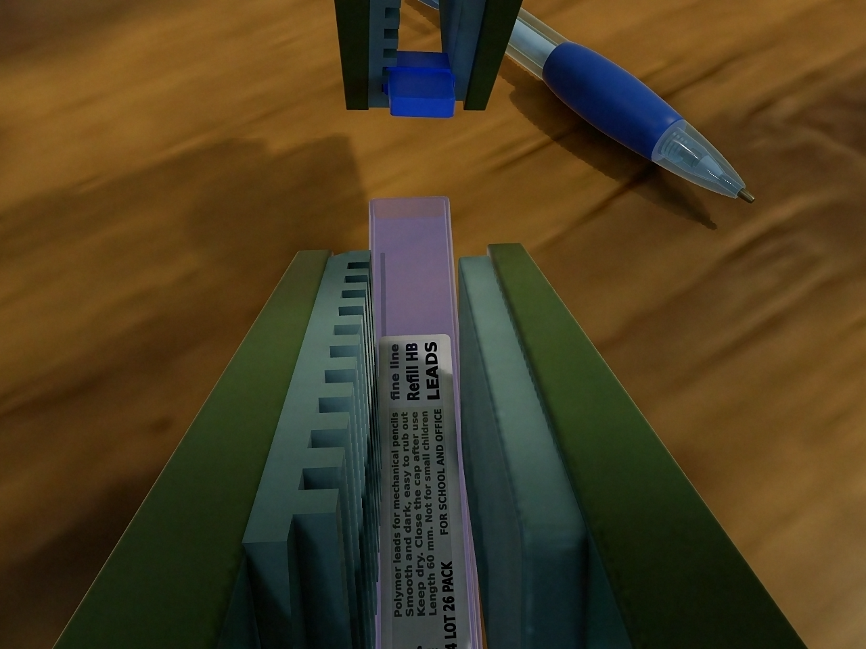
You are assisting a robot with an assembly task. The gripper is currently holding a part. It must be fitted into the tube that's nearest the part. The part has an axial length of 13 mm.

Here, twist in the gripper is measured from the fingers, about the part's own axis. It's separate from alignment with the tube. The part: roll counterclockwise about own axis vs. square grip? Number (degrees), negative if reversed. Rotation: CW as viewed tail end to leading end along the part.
1.2
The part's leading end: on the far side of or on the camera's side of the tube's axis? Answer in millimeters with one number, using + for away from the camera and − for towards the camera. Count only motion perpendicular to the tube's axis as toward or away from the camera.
-2.6
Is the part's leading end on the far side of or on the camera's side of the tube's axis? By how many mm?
camera's side, 2.6 mm
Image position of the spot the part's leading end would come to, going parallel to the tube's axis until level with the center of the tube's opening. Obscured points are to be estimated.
(427, 194)
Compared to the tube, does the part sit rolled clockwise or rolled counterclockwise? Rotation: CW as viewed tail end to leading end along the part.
counterclockwise
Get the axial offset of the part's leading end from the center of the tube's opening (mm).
16.6 mm
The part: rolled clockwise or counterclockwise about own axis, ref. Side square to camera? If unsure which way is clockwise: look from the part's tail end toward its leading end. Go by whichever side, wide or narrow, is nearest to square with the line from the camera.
counterclockwise
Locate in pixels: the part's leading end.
(422, 107)
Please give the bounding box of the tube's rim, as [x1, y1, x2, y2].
[373, 197, 444, 219]
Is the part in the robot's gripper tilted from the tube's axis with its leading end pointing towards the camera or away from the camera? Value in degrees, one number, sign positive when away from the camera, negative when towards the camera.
-11.3
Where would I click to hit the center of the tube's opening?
(409, 208)
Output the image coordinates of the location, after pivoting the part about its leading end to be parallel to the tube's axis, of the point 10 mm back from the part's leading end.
(420, 62)
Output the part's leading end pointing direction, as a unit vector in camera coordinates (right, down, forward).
[0.08, 0.71, -0.70]
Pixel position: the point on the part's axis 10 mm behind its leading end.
(418, 73)
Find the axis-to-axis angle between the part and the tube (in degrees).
11.4 degrees
